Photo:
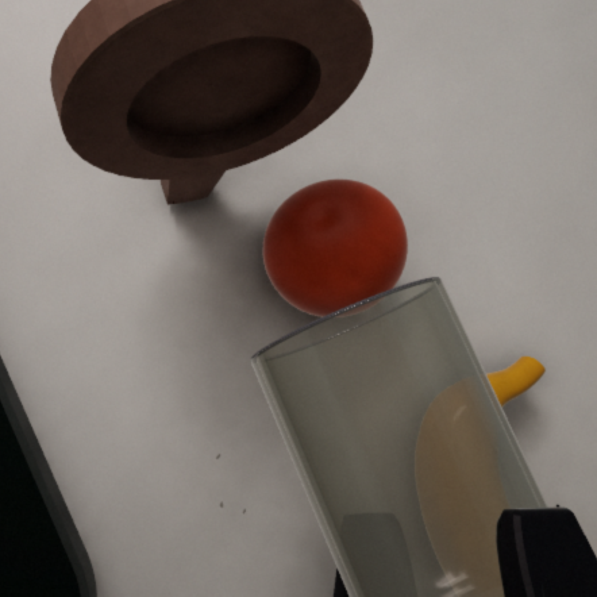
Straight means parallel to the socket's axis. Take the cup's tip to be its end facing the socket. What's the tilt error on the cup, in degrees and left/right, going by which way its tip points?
3° left

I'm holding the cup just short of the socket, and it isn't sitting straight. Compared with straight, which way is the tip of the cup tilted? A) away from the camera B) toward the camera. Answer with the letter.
A

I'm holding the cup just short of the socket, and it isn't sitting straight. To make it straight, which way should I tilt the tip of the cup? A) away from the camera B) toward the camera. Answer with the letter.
B

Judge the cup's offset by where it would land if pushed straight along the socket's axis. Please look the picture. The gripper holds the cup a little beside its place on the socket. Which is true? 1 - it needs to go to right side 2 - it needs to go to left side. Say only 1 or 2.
2

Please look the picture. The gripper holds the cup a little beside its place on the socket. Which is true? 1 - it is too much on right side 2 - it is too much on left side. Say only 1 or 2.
1

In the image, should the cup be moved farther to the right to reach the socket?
No

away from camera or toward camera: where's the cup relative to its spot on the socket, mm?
away from camera, 8.8 mm
